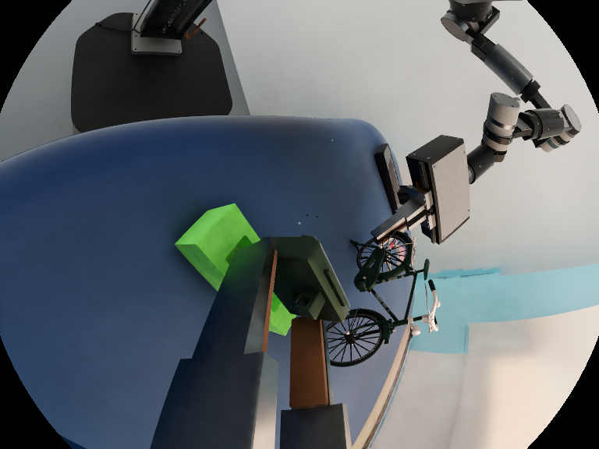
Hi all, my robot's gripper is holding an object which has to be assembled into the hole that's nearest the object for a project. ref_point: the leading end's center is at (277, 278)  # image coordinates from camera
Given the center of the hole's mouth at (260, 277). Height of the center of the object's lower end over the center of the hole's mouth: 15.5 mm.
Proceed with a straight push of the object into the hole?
No. Twist the object 3° anticlockwise, as seen from its tail end. Move the object 3 mm further from the camera. Then push it straight in.
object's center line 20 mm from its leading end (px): (311, 282)
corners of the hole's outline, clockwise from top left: (245, 234), (288, 289), (274, 313), (224, 259)
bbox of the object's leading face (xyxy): [245, 235, 301, 314]
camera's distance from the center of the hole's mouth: 12.0 cm
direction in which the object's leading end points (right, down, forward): [-0.79, 0.08, 0.61]
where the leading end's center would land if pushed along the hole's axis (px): (256, 275)
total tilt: 0°
